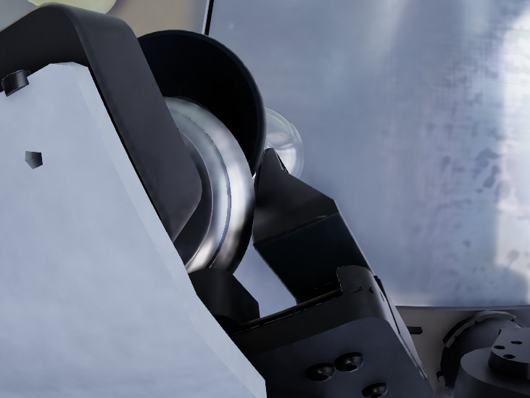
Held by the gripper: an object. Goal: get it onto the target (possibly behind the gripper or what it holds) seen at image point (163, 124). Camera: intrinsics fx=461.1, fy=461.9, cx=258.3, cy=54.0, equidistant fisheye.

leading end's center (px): (149,204)
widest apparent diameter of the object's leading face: 216 px
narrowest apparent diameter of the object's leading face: 191 px
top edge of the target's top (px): (176,27)
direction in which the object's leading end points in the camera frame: [0.28, 0.37, 0.89]
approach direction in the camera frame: [0.16, 0.27, 0.95]
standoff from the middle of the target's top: 8.0 mm
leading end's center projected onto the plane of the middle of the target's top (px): (159,203)
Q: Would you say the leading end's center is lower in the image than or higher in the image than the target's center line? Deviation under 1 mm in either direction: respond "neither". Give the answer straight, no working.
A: lower
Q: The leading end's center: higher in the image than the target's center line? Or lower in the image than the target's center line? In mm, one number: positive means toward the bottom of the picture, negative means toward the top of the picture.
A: +23.9
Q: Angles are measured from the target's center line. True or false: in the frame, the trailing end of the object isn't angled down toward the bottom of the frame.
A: True
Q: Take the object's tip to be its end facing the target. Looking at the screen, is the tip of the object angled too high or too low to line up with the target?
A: Too low
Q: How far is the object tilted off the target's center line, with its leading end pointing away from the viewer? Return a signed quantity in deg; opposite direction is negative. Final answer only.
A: -8
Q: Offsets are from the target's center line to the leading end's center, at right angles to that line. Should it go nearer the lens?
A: No
